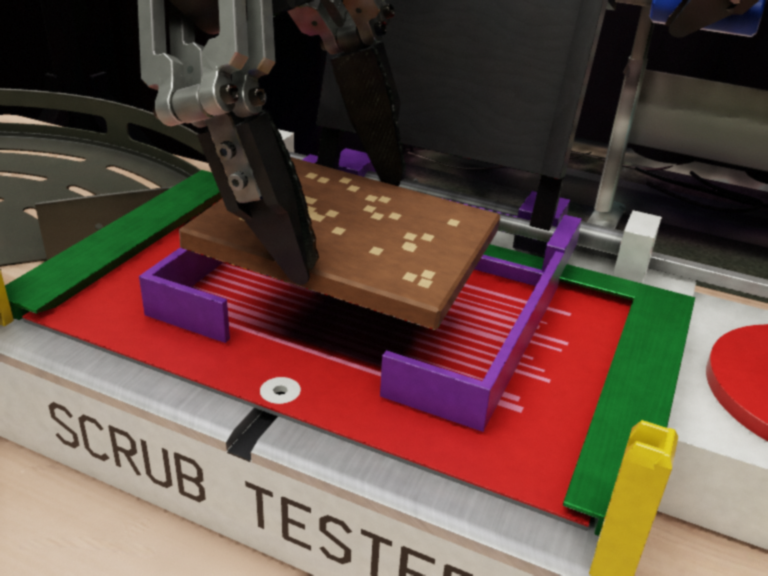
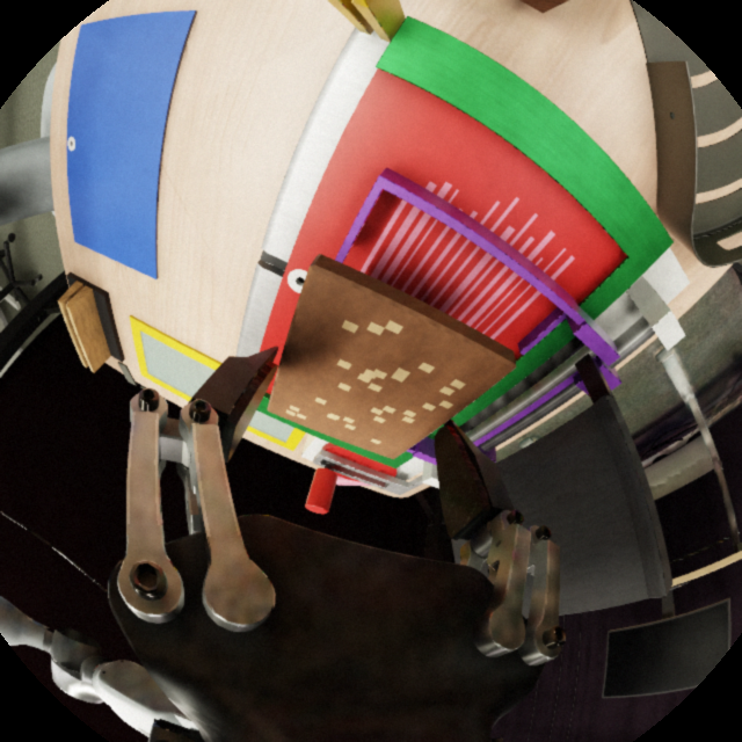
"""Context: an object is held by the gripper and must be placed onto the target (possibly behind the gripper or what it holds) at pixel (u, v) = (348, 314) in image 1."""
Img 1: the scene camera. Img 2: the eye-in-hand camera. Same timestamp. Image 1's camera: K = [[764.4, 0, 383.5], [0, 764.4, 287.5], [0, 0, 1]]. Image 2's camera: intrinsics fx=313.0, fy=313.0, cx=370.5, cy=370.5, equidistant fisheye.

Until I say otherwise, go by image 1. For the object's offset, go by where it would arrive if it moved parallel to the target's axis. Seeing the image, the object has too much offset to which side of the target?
The left

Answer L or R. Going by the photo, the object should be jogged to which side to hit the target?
R

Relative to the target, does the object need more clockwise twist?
Yes.

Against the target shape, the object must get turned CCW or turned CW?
CW

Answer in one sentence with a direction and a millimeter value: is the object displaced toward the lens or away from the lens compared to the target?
It is displaced 6.0 mm toward the lens.

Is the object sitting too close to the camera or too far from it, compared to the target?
Too close

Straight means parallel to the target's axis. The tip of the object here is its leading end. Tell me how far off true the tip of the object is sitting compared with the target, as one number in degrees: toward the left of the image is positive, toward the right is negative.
3°

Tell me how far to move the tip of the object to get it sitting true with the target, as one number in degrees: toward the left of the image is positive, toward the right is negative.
-3°
